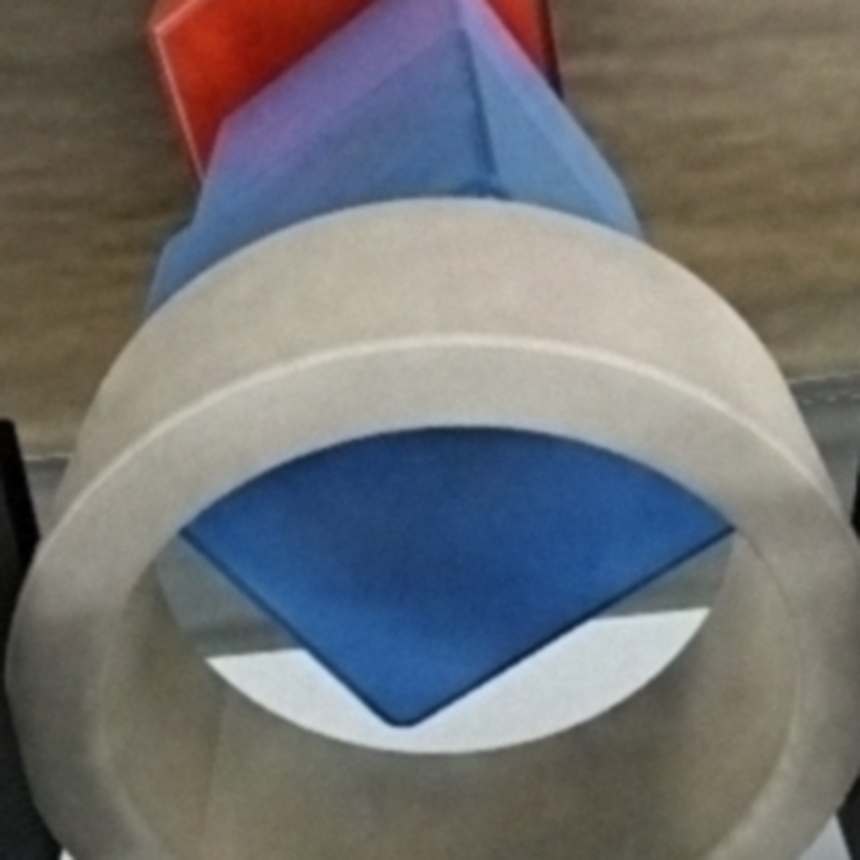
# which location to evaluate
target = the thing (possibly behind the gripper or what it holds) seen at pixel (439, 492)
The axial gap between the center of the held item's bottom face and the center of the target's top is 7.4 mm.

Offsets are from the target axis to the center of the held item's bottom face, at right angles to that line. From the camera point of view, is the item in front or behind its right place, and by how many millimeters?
In front, 2.2 mm
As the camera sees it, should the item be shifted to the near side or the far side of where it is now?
the far side
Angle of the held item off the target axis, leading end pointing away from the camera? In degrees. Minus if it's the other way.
0.1
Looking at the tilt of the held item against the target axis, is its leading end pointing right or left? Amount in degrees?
Right, 1.1 deg
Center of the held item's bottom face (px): (448, 534)
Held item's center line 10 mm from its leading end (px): (453, 652)
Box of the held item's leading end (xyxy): [74, 192, 806, 797]
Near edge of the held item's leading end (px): (423, 193)
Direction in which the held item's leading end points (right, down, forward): [-0.08, -0.50, 0.86]
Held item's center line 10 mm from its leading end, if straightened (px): (457, 652)
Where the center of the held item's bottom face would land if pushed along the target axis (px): (442, 462)
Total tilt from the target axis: 1.1 deg
